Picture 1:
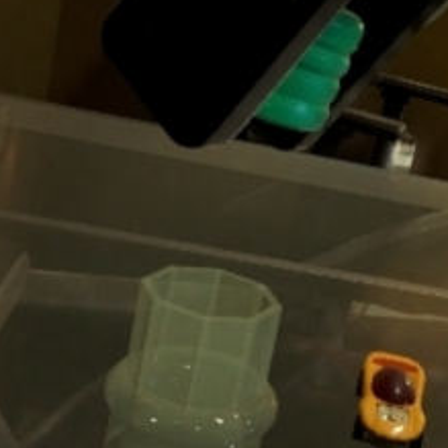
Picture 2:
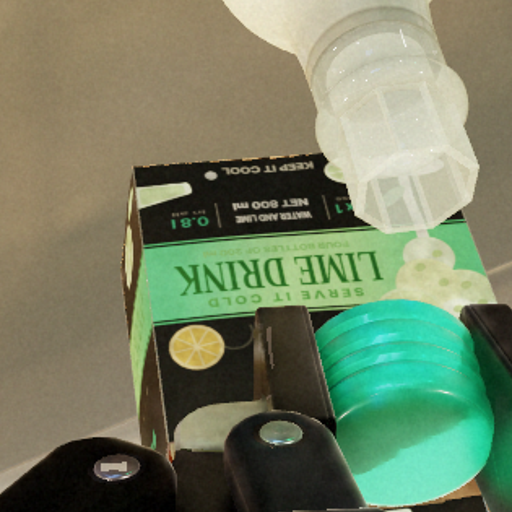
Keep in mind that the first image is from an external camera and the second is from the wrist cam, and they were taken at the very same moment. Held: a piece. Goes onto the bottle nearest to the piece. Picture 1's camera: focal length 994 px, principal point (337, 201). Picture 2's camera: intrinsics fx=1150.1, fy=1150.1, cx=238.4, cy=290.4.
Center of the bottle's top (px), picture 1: (212, 292)
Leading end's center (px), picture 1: (240, 96)
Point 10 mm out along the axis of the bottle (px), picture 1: (225, 226)
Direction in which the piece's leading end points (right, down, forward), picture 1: [-0.41, 0.89, 0.21]
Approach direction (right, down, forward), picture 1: [-0.21, 0.94, 0.26]
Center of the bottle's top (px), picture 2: (416, 191)
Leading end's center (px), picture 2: (386, 360)
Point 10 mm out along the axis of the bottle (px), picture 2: (432, 239)
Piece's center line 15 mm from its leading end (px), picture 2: (401, 439)
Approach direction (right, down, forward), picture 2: [-0.15, -0.78, 0.61]
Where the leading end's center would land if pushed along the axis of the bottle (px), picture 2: (348, 226)
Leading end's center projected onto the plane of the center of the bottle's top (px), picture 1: (208, 262)
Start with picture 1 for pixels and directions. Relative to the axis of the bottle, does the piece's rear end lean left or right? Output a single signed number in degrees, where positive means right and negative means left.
+11.8
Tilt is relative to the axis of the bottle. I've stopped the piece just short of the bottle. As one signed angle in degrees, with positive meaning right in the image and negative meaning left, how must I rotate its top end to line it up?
-11.8°
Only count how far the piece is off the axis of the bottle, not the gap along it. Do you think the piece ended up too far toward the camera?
No
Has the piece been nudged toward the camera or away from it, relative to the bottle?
Away from it
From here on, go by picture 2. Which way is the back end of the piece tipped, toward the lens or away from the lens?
Toward the lens
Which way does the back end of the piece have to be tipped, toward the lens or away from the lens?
Away from the lens
